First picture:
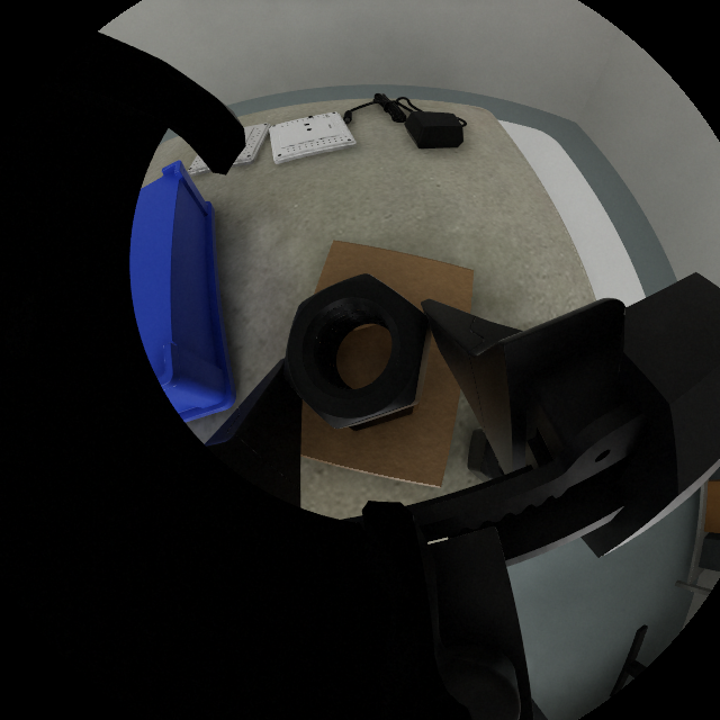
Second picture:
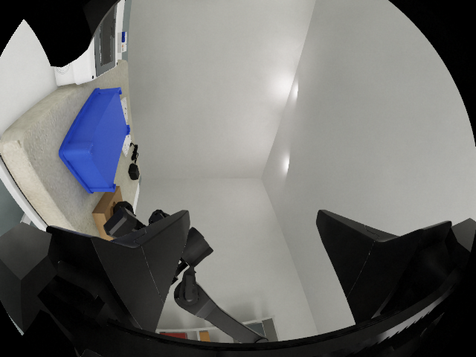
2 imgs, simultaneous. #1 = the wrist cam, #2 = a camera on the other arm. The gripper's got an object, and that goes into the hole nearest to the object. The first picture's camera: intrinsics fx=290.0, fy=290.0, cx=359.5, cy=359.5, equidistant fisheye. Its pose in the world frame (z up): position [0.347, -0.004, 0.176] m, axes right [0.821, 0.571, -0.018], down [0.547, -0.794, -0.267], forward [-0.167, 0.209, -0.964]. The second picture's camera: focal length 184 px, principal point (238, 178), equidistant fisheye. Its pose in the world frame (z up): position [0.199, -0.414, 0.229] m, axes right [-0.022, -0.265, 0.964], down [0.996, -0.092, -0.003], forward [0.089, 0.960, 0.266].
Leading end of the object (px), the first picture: (369, 358)
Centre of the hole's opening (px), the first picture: (369, 368)
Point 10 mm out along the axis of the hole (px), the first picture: (369, 363)
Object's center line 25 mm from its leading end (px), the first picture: (352, 348)
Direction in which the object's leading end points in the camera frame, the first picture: [0.29, 0.15, 0.95]
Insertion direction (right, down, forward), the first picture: [0.02, 0.27, 0.96]
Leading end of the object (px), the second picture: (119, 213)
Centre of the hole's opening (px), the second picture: (114, 214)
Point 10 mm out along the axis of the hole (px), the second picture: (118, 214)
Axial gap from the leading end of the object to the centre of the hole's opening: 13.5 mm
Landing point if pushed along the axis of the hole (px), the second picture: (114, 213)
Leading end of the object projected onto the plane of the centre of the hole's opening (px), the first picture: (368, 366)
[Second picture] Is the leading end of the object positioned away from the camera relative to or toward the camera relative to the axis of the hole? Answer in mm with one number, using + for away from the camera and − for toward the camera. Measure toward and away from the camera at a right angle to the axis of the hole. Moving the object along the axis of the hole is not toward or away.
0.6
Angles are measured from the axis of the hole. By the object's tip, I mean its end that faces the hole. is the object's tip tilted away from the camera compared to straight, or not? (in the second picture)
yes
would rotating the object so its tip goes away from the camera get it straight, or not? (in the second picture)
no
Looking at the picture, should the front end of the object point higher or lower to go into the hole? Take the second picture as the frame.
higher
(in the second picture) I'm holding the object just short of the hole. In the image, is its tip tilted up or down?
Down
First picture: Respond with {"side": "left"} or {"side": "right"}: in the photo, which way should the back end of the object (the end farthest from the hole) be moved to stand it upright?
{"side": "right"}
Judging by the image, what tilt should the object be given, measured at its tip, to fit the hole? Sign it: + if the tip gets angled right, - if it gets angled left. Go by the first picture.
-15.7°
